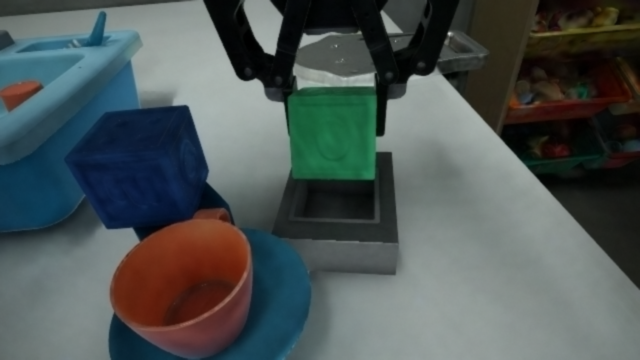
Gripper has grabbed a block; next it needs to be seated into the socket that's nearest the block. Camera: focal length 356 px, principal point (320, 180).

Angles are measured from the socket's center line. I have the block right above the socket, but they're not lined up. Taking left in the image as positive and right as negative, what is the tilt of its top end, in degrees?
-2°
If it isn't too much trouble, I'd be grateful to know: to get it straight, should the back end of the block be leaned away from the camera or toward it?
Toward
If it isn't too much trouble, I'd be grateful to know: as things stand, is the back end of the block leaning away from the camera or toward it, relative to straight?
Away
